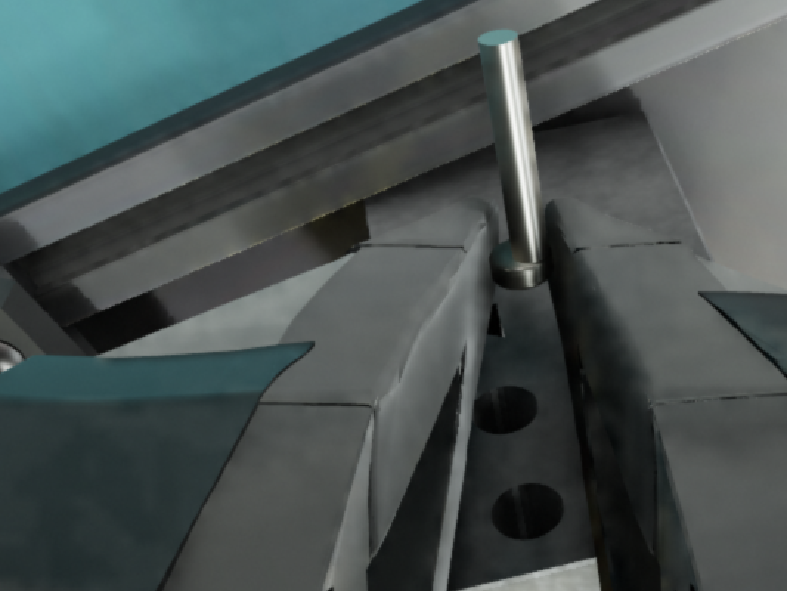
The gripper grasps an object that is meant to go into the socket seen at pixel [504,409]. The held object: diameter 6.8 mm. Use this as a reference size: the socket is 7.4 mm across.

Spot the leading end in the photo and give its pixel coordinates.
(523, 274)

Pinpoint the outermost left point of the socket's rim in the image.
(471, 416)

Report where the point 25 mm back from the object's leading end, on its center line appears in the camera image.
(490, 64)

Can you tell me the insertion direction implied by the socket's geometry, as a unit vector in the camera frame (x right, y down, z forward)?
[0.10, 0.85, 0.52]

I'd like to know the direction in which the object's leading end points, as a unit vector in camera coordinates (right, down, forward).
[0.11, 0.91, 0.40]

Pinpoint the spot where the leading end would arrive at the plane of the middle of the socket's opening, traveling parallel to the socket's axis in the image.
(539, 373)

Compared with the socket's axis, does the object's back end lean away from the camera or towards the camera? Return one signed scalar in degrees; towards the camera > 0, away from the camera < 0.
-7

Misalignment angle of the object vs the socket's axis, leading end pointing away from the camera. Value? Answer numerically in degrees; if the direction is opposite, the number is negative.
-7

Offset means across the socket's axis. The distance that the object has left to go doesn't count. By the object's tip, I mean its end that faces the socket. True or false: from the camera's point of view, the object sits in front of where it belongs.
False

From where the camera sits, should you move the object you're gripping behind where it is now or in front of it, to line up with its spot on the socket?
In front
